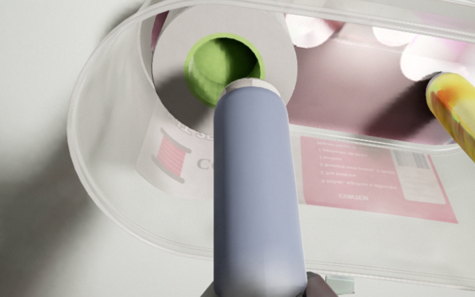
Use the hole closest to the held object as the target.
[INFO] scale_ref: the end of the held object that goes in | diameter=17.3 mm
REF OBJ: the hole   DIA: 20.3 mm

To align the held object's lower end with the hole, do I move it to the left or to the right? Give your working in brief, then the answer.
Leading end at [249, 99], hole at [224, 72]
Gap along the axis ≈ 25.4 mm
Pushed straight in, it lands at [247, 62]
Its miss has a component of 22.9 px to the right
Scale that way ≈ 3.61 px/mm
Offset = 22.9 / 3.61 = 6.3 mm
=> left

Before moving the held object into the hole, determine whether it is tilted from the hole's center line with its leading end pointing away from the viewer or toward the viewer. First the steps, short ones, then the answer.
If it were straight, the held object would be seen about 24° from end-on
It's seen about 45° from end-on
Its tail end leans 45 - 24 = 21° away from the viewer, so its leading end points toward the viewer
=> toward

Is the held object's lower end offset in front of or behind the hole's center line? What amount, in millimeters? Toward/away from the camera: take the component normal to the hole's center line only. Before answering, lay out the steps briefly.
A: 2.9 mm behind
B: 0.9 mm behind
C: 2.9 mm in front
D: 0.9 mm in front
Leading end at [249, 99], hole at [224, 72]
Gap along the axis ≈ 25.4 mm
Pushed straight in, it lands at [247, 62]
Its miss has a component of 10.0 px toward the viewer
Scale that way ≈ 3.42 px/mm
Offset = 10.0 / 3.42 = 2.9 mm
=> C

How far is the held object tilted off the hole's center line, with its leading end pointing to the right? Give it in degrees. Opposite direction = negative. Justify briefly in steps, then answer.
Leading end at [249, 99]
30 mm back along its center line: [258, 207]
If it were straight, that would be at [253, 165]
The difference has a component of 6.2 px to the right
At about 5.24 px/mm, that's 6.2 / 5.24 = 1.2 mm
Its tail end leans asin(1.2 / 30) = 2° that way, so its leading end points to the left
=> -2
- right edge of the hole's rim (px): [261, 72]
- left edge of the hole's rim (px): [187, 73]
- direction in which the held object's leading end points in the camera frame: [-0.06, -0.76, 0.65]
